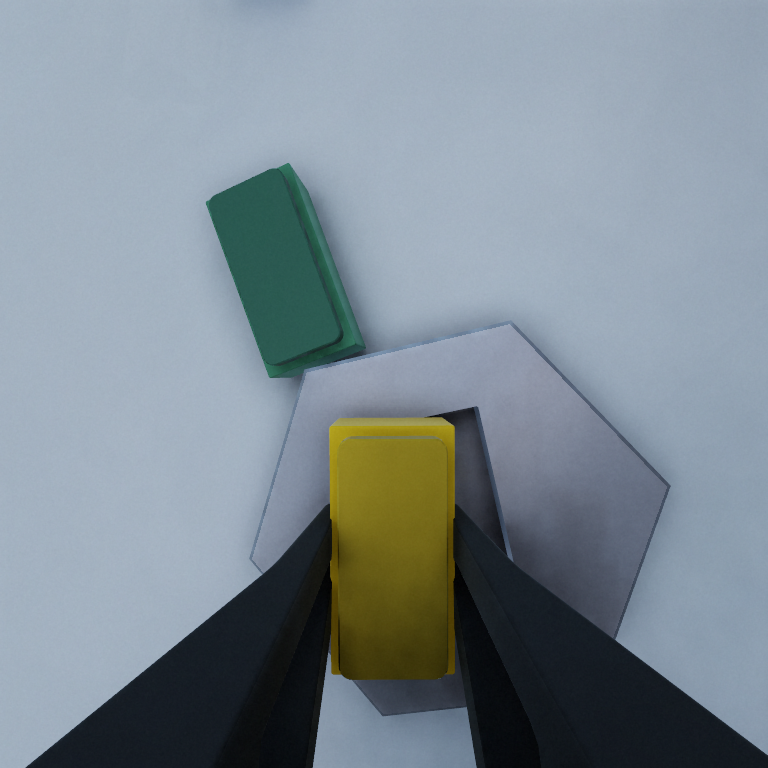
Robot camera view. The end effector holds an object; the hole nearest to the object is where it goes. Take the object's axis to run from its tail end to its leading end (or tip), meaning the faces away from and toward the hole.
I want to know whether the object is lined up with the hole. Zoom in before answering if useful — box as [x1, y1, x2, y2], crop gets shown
[130, 298, 600, 768]
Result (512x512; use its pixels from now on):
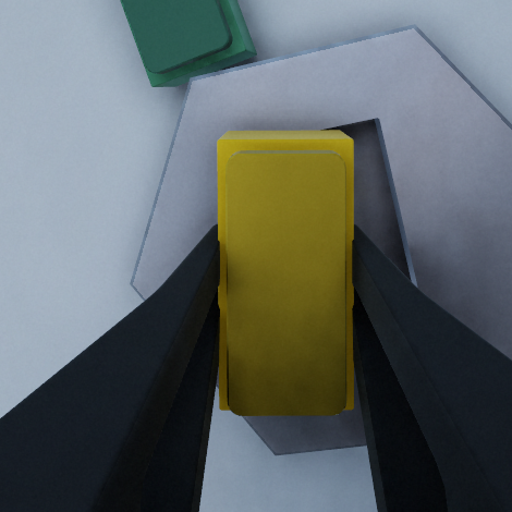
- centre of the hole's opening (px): [342, 248]
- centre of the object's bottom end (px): [284, 243]
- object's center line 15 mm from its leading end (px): [285, 268]
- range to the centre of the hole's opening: 12.3 cm
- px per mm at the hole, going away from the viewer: 3.5
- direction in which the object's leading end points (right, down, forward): [0.00, -0.02, 1.00]
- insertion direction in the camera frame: [0.12, -0.02, 0.99]
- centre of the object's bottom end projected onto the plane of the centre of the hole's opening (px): [285, 240]
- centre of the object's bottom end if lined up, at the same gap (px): [343, 251]
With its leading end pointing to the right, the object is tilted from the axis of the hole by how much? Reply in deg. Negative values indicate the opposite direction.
-7
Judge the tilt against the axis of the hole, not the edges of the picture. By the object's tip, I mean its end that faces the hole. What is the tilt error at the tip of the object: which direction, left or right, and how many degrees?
Left, 7°
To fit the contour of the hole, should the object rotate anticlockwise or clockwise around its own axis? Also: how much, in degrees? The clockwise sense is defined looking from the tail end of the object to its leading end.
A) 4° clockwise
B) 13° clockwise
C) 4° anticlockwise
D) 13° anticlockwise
D
